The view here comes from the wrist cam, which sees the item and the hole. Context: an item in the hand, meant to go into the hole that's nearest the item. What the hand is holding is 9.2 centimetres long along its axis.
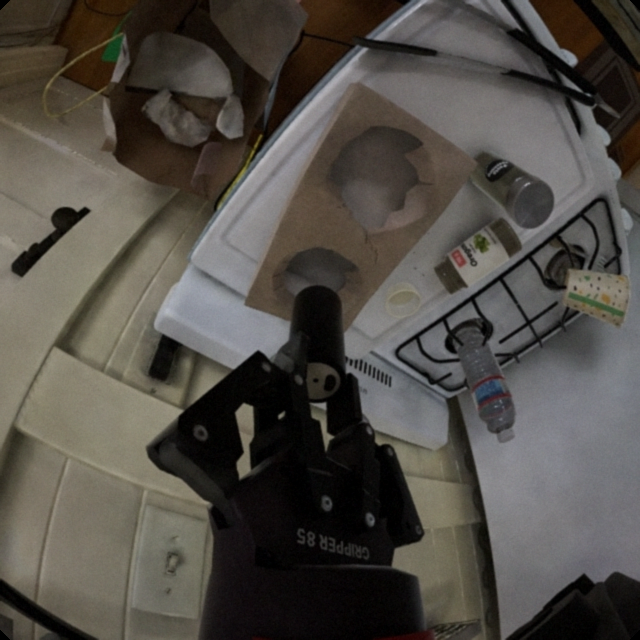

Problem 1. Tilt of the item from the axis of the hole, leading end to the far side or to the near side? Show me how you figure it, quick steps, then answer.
Leading end at [317, 306]
50 mm back along its center line: [316, 341]
If it were straight, that would be at [317, 353]
The difference has a component of 10.6 px to the near side
At about 0.92 px/mm, that's 10.6 / 0.92 = 11.5 mm
Its rear end leans asin(11.5 / 50) = 13° that way, so its leading end points to the far side
Answer: Far side
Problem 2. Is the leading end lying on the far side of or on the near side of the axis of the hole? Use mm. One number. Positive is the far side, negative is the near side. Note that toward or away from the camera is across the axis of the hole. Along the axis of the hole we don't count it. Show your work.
Leading end at [317, 306], hole at [317, 286]
Gap along the axis ≈ 26.5 mm
Pushed straight in, it lands at [317, 286]
Its miss has a component of 0.9 px to the far side
Scale that way ≈ 0.88 px/mm
Offset = 0.9 / 0.88 = 1.0 mm
Answer: +1.0
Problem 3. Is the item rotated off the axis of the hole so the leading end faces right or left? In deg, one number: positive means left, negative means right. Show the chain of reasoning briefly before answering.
Leading end at [317, 306]
50 mm back along its center line: [316, 341]
If it were straight, that would be at [317, 353]
The difference has a component of 1.2 px left
At about 1.42 px/mm, that's 1.2 / 1.42 = 0.8 mm
Its rear end leans asin(0.8 / 50) = 1° that way, so its leading end points right
Answer: -1
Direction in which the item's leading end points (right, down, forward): [0.01, -0.52, 0.86]
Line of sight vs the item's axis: 29°
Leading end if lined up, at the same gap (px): [317, 305]
